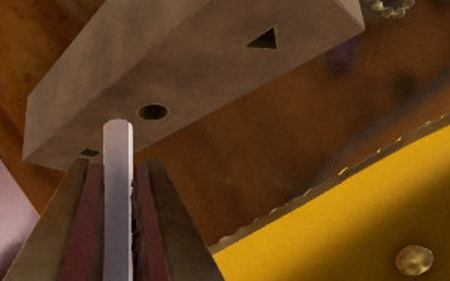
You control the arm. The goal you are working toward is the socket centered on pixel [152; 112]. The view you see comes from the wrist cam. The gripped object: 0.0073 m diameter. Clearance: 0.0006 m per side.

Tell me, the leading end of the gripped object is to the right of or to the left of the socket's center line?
left
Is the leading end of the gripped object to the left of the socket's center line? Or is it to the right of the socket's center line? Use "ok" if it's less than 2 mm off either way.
left
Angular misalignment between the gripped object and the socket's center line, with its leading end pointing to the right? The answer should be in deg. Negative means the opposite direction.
0
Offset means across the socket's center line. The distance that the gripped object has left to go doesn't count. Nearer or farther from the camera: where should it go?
farther
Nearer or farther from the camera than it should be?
nearer
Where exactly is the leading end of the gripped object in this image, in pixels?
(117, 125)
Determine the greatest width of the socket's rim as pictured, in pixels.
30 px
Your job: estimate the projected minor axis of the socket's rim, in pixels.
15 px
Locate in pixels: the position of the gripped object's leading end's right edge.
(132, 124)
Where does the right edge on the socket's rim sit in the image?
(168, 112)
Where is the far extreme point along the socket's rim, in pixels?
(152, 120)
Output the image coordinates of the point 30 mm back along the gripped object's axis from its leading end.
(117, 242)
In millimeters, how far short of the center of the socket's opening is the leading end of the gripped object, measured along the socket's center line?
8 mm
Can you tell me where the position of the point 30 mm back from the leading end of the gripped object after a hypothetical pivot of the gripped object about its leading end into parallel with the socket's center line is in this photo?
(117, 242)
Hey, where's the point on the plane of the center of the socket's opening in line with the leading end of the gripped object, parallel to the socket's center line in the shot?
(118, 96)
